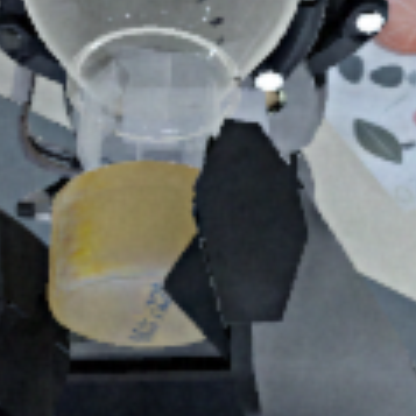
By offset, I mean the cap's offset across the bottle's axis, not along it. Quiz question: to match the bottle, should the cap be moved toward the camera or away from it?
Away from it
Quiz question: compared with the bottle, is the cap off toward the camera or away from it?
Toward it
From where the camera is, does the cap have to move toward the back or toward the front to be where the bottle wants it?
back
